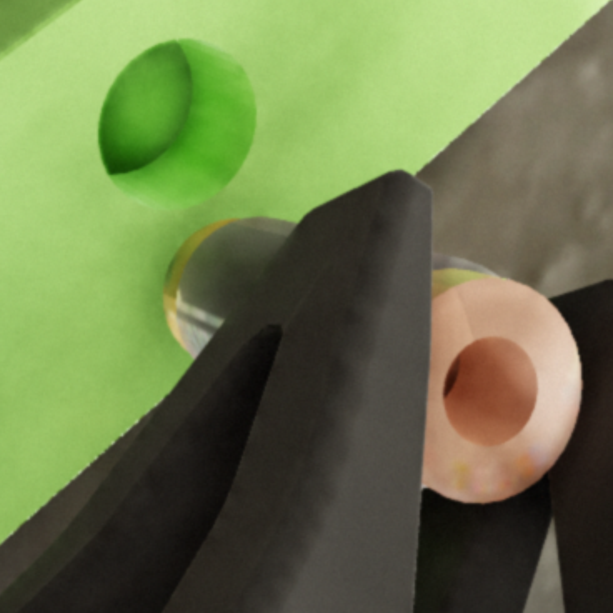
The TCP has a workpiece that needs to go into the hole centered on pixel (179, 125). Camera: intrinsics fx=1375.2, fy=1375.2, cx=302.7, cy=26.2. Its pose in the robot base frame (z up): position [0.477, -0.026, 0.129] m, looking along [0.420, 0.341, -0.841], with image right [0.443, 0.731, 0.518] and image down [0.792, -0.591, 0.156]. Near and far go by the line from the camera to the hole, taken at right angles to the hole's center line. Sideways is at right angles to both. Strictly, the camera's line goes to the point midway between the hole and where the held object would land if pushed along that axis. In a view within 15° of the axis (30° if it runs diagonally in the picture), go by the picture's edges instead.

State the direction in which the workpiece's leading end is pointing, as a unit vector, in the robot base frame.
[0.26, 0.01, -0.97]
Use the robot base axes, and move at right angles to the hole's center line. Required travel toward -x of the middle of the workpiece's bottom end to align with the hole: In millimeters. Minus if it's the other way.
17.4
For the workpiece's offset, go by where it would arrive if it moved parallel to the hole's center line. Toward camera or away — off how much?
13.3 mm away from the camera.
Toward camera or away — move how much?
13.3 mm toward the camera.
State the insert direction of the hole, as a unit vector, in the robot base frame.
[0.00, 0.00, -1.00]
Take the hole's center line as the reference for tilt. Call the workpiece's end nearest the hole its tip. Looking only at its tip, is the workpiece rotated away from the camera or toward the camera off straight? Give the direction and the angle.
Away from the camera, 14°
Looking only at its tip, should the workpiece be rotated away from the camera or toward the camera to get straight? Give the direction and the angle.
Toward the camera, 14°
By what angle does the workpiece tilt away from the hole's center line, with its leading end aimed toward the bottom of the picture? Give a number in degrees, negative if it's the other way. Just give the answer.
5
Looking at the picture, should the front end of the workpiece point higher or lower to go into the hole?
higher
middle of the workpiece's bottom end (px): (231, 291)
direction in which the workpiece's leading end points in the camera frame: [-0.38, 0.05, 0.92]
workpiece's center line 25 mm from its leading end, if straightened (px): (354, 373)
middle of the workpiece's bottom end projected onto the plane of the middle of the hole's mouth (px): (207, 275)
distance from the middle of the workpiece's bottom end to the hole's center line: 18.7 mm
